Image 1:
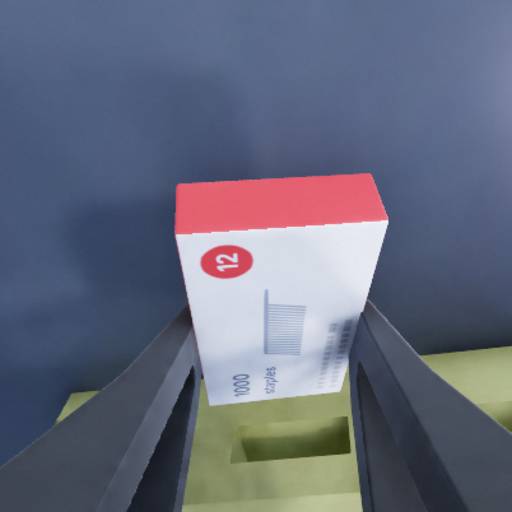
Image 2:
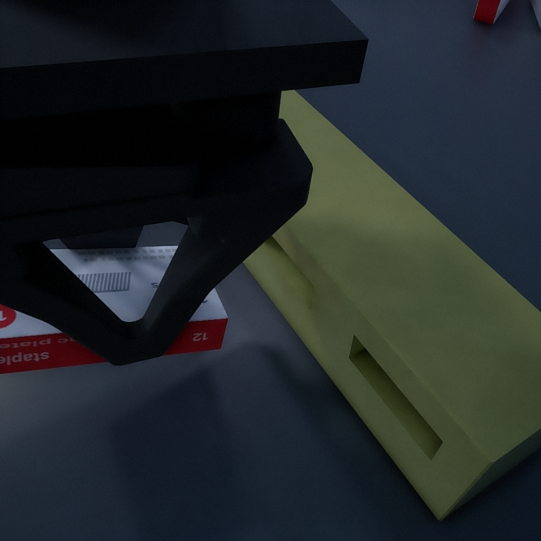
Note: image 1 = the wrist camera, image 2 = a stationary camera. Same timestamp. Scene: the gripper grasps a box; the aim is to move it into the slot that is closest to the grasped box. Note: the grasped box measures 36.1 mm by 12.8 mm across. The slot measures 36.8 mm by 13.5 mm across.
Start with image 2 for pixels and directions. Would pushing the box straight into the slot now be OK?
No. Swing the box's rear end 20.6° down in the image and 7.6° away from the camera, pivoting on its leading end. Turn it 8.3° clockwise, as seen from its rear end. Then push it straight in.
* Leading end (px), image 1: [273, 377]
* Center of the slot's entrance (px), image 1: [290, 439]
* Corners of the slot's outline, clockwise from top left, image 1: [235, 426], [347, 416], [351, 453], [229, 463]
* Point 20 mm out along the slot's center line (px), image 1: [278, 394]
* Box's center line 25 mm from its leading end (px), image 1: [275, 330]
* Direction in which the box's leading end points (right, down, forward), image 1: [-0.04, 0.66, 0.75]
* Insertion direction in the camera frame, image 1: [0.18, 0.85, 0.50]
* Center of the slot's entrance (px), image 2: [280, 260]
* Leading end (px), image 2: [207, 294]
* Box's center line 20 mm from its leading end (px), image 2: [144, 298]
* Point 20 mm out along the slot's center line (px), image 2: [227, 285]
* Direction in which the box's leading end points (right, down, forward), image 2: [0.91, -0.05, 0.42]
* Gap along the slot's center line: 27.2 mm
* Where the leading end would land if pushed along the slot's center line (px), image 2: [281, 259]
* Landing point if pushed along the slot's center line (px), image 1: [290, 440]
